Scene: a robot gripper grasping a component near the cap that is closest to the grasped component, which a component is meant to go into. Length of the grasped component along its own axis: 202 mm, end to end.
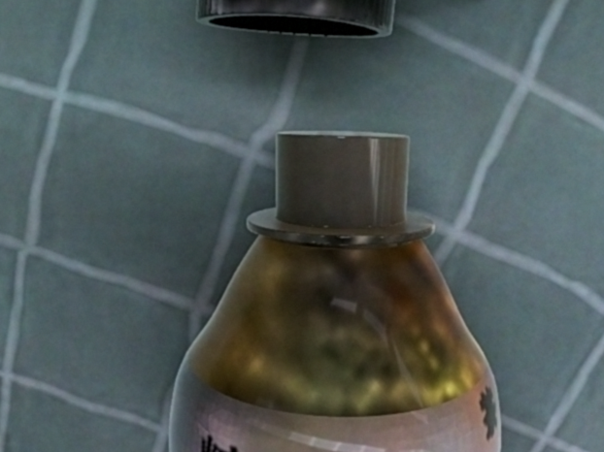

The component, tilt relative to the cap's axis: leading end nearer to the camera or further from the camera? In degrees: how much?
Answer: further, 2°
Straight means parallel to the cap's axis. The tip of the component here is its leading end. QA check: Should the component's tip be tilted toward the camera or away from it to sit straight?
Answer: The tip should be tilted 2° toward the camera.
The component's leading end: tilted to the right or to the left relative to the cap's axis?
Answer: left
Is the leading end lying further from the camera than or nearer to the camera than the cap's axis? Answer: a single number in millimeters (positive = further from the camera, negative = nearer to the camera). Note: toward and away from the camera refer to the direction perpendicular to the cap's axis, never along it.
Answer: -1
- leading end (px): [342, 132]
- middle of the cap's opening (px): [293, 25]
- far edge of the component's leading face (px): [340, 130]
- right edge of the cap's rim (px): [379, 33]
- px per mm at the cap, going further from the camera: 0.7
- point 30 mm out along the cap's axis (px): [280, 197]
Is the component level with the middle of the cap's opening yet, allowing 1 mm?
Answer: no
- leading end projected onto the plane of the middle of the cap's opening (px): [352, 29]
